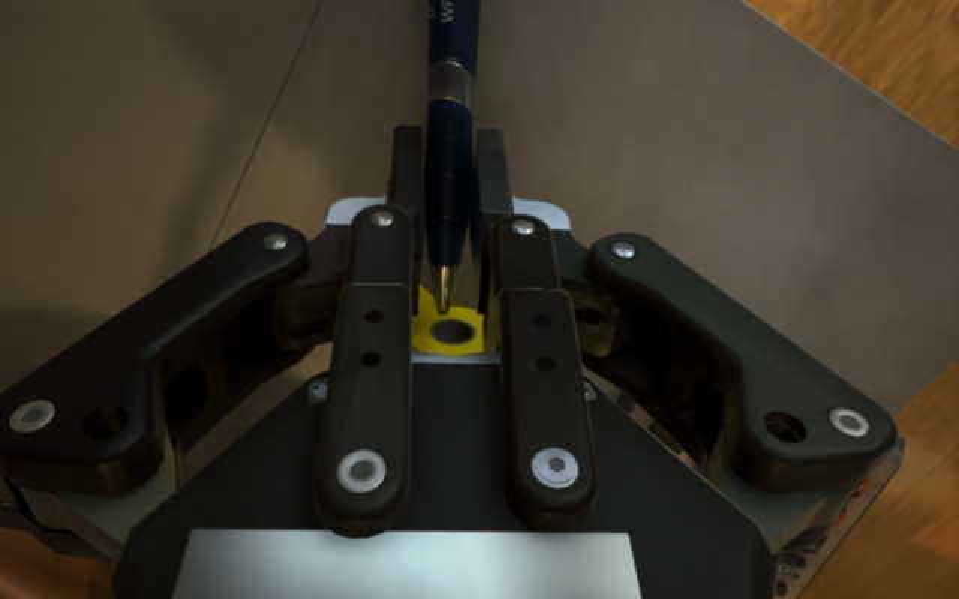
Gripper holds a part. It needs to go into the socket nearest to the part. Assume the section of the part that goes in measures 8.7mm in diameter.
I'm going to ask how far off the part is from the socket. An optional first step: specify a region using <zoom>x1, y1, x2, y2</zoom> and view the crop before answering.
<zoom>360, 180, 580, 400</zoom>
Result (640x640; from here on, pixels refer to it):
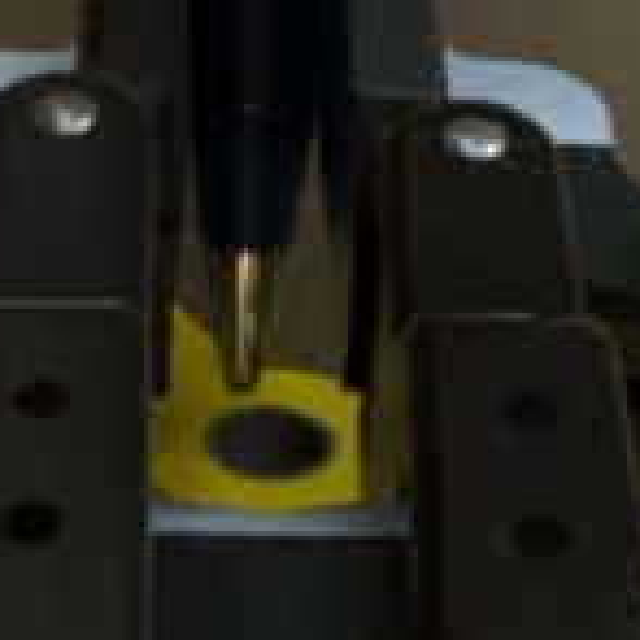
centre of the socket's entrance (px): (270, 442)
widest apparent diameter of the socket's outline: 115 px
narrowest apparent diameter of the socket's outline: 65 px
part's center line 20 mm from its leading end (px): (249, 177)
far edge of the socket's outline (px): (271, 410)
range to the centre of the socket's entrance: 18.9 cm
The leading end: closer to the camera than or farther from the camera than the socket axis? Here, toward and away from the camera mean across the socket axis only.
farther
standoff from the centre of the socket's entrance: 3.0 mm
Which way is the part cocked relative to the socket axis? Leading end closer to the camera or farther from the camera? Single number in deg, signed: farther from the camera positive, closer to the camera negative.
-3
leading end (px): (241, 387)
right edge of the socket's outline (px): (328, 445)
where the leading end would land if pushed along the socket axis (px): (239, 416)
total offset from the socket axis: 4.7 mm
